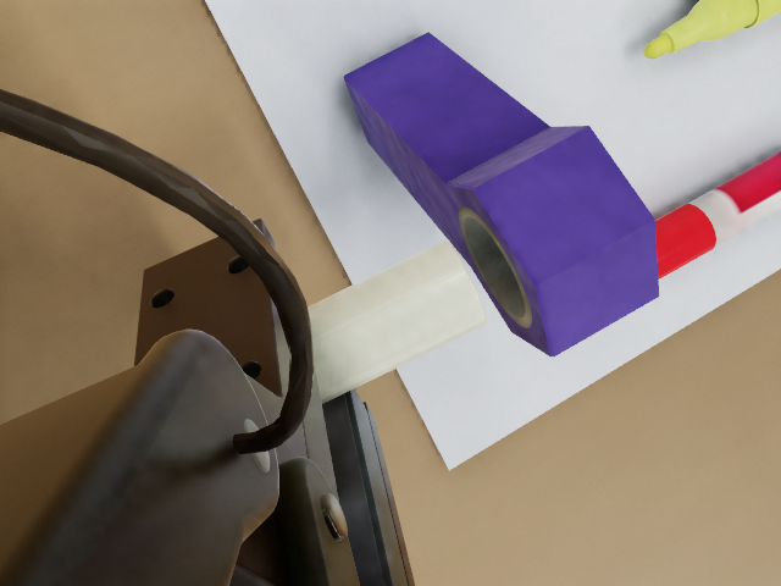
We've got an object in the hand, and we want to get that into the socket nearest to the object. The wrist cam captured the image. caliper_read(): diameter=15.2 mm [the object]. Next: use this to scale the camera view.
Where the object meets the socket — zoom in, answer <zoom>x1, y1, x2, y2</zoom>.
<zoom>240, 90, 610, 460</zoom>
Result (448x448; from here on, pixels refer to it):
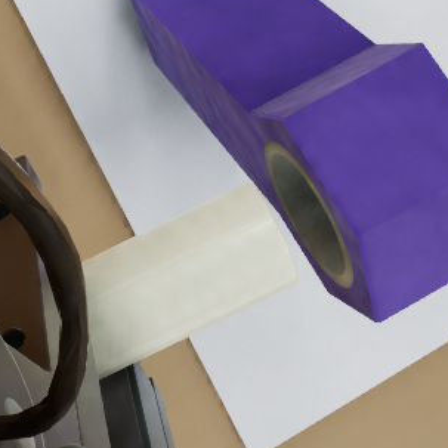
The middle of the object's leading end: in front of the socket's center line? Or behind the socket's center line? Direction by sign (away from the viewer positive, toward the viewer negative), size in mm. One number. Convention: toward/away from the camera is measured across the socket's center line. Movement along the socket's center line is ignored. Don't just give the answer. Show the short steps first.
Leading end at (273, 231), socket at (307, 214)
Gap along the axis ≈ 8.6 mm
Pushed straight in, it lands at (328, 201)
Its miss has a component of 24.4 px toward the viewer
Scale that way ≈ 1.73 px/mm
Offset = 24.4 / 1.73 = 14.1 mm
Answer: -14.1
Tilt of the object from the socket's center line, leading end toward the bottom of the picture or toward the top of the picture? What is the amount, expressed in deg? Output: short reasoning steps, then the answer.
Leading end at (273, 231)
20 mm back along its center line: (140, 296)
If it were straight, that would be at (143, 303)
The difference has a component of 8.0 px toward the top of the picture
At about 7.51 px/mm, that's 8.0 / 7.51 = 1.1 mm
Its rear end leans asin(1.1 / 20) = 3° that way, so its leading end points toward the bottom of the picture
Answer: Down, 3°
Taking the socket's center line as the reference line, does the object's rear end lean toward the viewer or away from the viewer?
Away
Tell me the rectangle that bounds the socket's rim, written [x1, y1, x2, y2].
[271, 153, 345, 275]
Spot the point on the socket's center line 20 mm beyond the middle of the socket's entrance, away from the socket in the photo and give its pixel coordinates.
(191, 279)
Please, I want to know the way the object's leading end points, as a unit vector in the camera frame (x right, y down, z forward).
[0.90, -0.44, 0.04]
